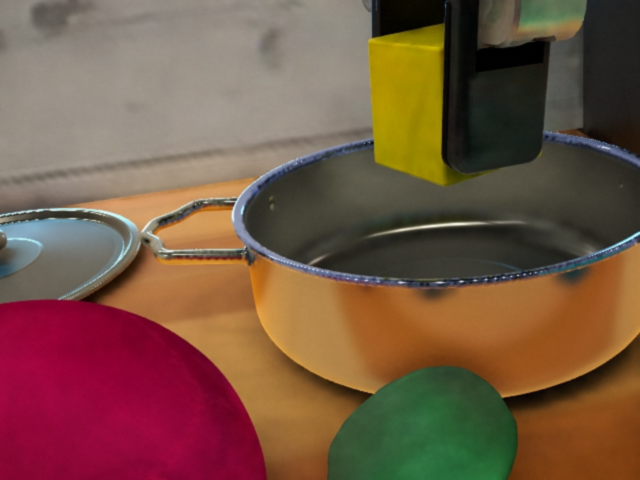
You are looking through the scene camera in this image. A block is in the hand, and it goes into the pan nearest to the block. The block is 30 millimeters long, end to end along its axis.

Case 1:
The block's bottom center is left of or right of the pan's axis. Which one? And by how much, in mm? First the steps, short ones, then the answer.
Bottom at x=456, y=160, pan at x=442, y=186
Gap along the axis ≈ 4.0 mm
Pushed straight in, it lands at x=456, y=176
Its miss has a component of 14.8 px right
Scale that way ≈ 4.29 px/mm
Offset = 14.8 / 4.29 = 3.4 mm
Answer: right, 3.4 mm

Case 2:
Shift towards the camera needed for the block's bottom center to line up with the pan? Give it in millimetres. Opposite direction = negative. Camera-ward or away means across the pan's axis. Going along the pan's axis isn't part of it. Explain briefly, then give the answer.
Bottom at x=456, y=160, pan at x=442, y=186
Gap along the axis ≈ 4.0 mm
Pushed straight in, it lands at x=456, y=176
Its miss has a component of 9.5 px away from the camera
Scale that way ≈ 1.4 px/mm
Offset = 9.5 / 1.4 = 6.8 mm
Answer: 6.8

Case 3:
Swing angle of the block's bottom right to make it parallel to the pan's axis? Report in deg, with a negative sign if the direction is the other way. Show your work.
Bottom at x=456, y=160
10 mm back along its center line: x=453, y=119
If it were straight, that would be at x=454, y=119
The difference has a component of 0.6 px left
At about 4.36 px/mm, that's 0.6 / 4.36 = 0.1 mm
Its tail end leans asin(0.1 / 10) = 1° that way, so its bottom points right
Answer: -1

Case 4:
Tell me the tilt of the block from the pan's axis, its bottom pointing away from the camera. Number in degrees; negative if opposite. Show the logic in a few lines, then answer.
If it were straight, the block would be seen about 72° from end-on
It's seen about 72° from end-on
Its tail end leans 72 - 72 = 0°
Answer: 0
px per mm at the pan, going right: 4.3
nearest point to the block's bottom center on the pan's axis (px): x=441, y=170
